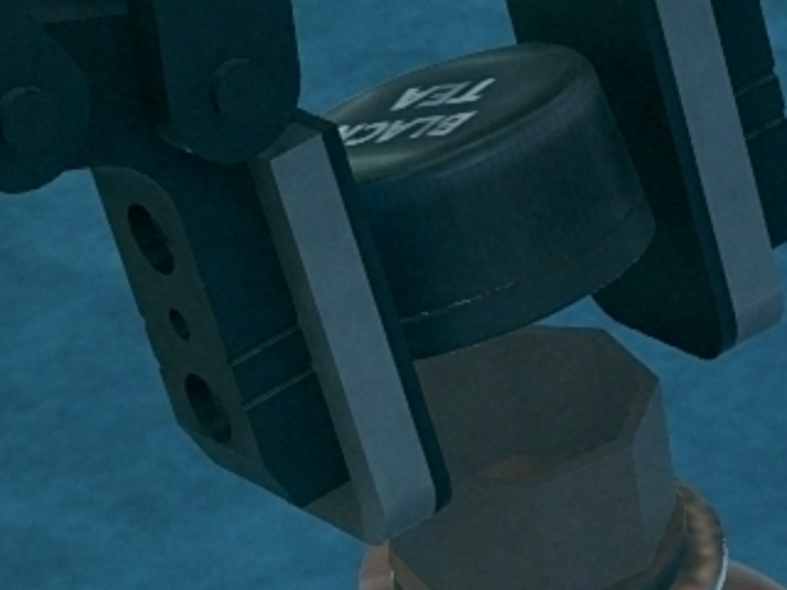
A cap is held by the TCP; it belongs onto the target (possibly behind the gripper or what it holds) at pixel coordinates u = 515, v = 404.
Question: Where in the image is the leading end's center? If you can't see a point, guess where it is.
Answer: (488, 286)
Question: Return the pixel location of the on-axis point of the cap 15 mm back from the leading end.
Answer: (426, 124)
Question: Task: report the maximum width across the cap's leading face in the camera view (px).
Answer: 357 px
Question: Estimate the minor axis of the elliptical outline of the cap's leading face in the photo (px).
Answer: 103 px
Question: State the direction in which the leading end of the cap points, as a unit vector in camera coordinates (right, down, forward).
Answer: [0.33, 0.89, 0.31]
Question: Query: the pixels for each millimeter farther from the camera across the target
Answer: 6.8
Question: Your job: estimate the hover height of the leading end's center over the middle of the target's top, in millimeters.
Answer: 12.5 mm
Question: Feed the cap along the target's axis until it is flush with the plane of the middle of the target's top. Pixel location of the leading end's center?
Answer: (508, 406)
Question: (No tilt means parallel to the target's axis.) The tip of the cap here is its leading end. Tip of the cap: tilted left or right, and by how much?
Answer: Right by 11°
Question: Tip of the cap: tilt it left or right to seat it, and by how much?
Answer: Left by 11°
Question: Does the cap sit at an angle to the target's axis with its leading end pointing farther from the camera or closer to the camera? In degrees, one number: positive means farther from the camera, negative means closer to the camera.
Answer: -17
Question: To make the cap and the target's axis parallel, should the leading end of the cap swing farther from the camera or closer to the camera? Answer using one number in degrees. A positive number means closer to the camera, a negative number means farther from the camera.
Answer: -17
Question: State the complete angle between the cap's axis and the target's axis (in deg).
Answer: 20°
